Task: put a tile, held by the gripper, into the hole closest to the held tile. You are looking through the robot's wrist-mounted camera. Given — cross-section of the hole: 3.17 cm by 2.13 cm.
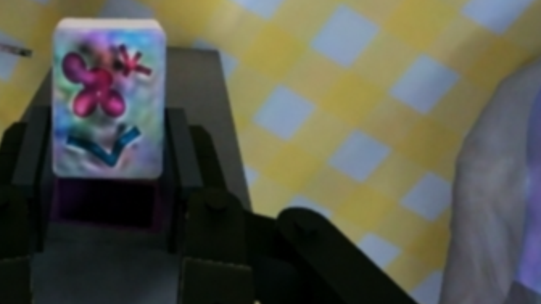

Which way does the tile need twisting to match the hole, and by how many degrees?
Clockwise, 7°
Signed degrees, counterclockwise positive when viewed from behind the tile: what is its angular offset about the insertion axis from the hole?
+7
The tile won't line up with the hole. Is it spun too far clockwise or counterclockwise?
It's spun 7° too far counterclockwise.
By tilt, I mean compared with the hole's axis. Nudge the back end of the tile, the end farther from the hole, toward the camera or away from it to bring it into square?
Toward the camera
